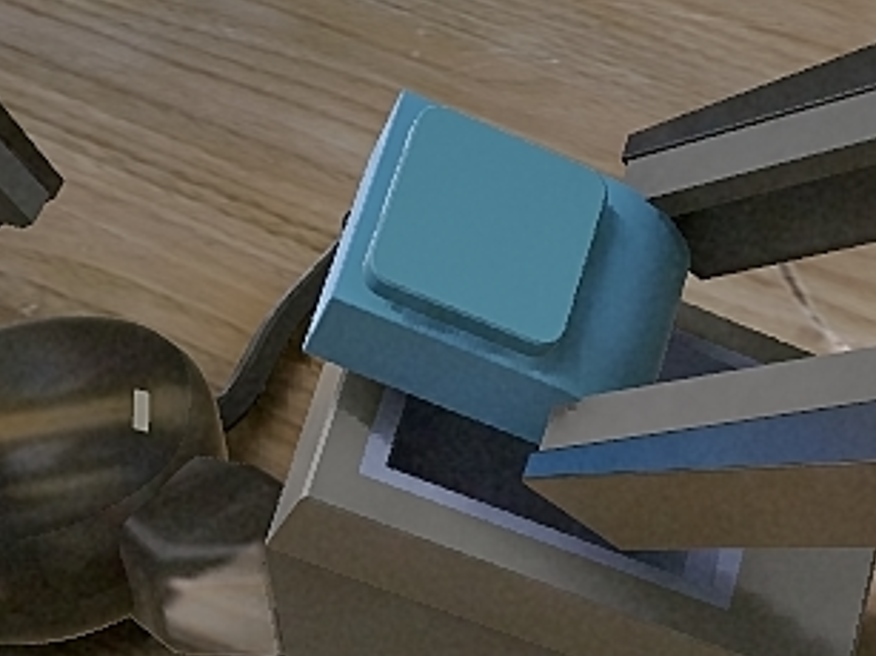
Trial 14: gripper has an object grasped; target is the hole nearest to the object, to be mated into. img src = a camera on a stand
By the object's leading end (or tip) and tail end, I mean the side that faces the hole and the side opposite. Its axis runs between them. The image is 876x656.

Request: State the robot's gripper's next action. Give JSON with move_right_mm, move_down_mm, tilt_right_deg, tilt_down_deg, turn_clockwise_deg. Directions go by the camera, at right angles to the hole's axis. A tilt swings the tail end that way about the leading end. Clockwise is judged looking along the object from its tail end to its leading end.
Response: {"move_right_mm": 14.3, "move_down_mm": 11.8, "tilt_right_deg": 1, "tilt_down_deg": 1, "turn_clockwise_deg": -1}

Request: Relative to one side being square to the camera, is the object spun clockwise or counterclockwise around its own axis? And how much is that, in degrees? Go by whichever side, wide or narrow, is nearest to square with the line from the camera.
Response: 17° counterclockwise

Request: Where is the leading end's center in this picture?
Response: (497, 316)

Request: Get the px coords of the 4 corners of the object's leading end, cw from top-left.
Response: (370, 154), (680, 284), (624, 479), (301, 352)

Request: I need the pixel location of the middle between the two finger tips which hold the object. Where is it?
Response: (629, 339)

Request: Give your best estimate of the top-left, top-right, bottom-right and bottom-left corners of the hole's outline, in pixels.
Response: (452, 252), (764, 378), (711, 588), (385, 466)

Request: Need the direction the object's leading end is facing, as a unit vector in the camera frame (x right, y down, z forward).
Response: [-0.29, 0.24, 0.92]

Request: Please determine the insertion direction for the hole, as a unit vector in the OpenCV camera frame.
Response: [-0.31, 0.22, 0.93]

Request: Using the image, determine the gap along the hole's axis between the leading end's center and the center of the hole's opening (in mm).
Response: 6

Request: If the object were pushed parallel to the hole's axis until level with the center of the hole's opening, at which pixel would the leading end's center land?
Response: (485, 331)
